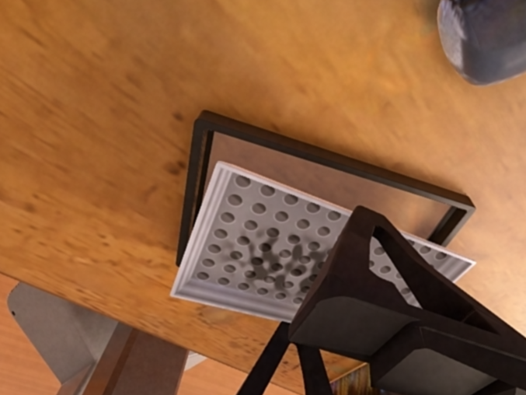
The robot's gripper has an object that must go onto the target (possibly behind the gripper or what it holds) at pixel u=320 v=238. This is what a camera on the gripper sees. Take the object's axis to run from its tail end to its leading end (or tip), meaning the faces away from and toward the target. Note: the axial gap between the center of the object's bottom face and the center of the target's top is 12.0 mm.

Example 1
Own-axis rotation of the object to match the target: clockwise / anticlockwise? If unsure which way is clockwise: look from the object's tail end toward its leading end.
anticlockwise

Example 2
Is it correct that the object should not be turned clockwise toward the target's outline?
Yes

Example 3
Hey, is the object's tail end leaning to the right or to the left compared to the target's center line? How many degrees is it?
1° right

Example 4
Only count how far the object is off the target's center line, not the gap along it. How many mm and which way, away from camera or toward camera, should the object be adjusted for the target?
6.5 mm toward the camera.

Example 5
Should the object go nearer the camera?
Yes

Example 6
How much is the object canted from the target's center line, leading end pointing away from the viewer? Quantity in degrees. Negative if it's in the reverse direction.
0

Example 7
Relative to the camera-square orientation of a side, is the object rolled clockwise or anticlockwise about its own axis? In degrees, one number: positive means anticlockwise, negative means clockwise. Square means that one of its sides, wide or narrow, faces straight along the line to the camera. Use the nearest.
-30
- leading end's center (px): (323, 263)
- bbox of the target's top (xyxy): [174, 116, 479, 310]
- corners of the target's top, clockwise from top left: (193, 116), (479, 207), (395, 310), (174, 267)
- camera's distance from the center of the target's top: 17.7 cm
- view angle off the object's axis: 47°
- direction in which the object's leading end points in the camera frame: [-0.08, -0.65, 0.76]
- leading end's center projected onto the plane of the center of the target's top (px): (322, 247)
